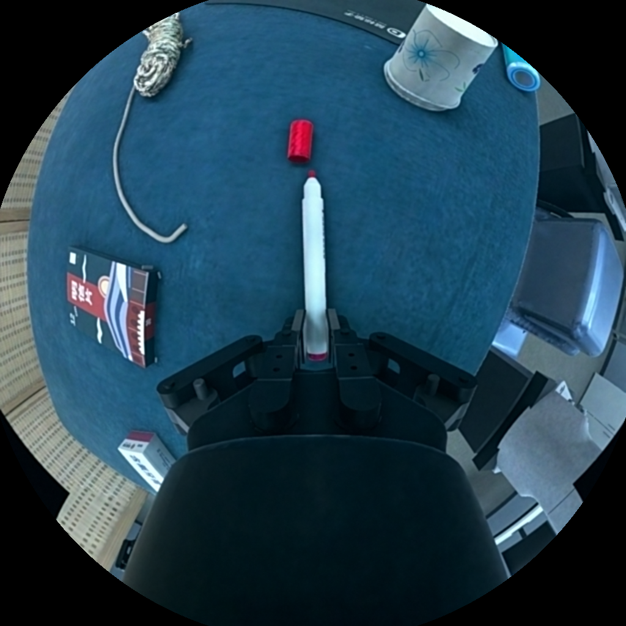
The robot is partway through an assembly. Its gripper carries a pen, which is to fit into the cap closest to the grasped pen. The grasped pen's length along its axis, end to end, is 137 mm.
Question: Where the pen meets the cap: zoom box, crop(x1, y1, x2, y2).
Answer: crop(260, 130, 360, 230)
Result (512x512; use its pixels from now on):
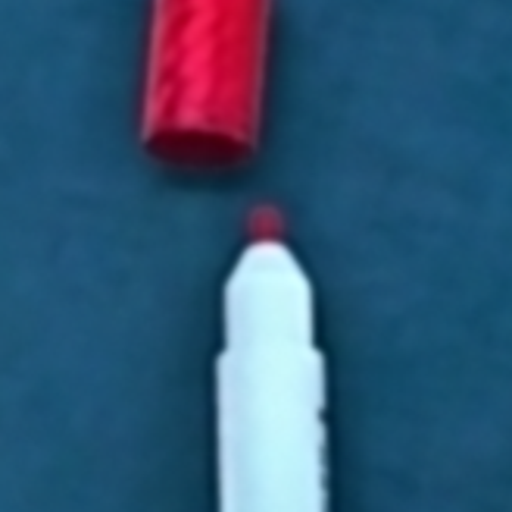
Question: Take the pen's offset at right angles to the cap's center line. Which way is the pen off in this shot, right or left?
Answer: It's off to the right.
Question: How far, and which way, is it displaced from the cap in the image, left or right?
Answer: 10 mm right
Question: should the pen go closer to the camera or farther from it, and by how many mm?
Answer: closer to the camera, 4 mm
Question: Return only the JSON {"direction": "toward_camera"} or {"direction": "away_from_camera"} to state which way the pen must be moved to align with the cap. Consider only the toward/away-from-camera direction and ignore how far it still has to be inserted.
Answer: {"direction": "toward_camera"}
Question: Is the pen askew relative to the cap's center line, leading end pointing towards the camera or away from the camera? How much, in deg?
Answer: 9° away
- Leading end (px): [265, 210]
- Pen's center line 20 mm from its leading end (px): [269, 333]
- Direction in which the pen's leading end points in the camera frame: [-0.03, -0.99, -0.13]
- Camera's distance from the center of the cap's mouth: 17.5 cm
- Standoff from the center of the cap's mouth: 0.007 m
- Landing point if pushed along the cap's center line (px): [268, 165]
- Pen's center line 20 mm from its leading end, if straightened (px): [256, 339]
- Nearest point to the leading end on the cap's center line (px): [195, 196]
